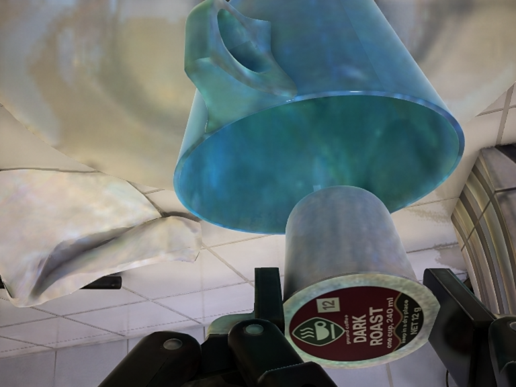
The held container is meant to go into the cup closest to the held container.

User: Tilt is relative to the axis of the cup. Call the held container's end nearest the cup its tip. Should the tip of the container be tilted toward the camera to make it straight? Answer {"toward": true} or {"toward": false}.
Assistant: {"toward": true}
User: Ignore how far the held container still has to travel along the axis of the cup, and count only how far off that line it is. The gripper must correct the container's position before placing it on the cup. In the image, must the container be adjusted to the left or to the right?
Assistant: To the left
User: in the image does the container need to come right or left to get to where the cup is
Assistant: left
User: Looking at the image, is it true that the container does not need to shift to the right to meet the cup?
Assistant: Yes
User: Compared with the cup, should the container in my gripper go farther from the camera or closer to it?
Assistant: It should go closer to the camera.
